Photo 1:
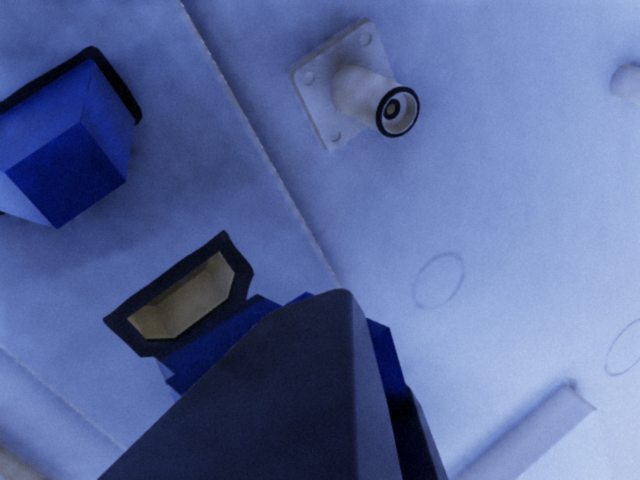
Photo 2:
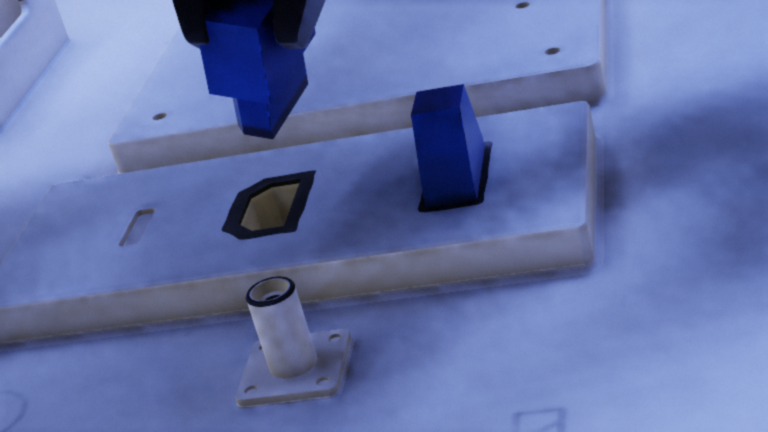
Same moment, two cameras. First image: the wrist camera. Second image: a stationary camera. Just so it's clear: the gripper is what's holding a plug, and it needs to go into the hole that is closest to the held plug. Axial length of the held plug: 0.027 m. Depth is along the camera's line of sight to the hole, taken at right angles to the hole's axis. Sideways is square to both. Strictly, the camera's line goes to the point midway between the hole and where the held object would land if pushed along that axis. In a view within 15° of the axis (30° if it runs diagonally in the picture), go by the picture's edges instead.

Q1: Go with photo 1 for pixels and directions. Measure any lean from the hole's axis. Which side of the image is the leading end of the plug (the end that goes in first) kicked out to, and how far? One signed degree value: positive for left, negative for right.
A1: 12°
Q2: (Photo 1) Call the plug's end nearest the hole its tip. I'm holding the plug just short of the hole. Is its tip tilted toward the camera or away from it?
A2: Away from the camera.
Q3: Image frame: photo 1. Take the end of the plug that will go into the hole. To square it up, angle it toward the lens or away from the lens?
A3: Toward the lens
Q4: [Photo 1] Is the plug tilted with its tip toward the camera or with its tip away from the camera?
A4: It's tilted 11° with its tip away from the camera.
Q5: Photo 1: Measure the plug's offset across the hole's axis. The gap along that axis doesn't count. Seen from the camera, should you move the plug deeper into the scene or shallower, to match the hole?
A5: Deeper
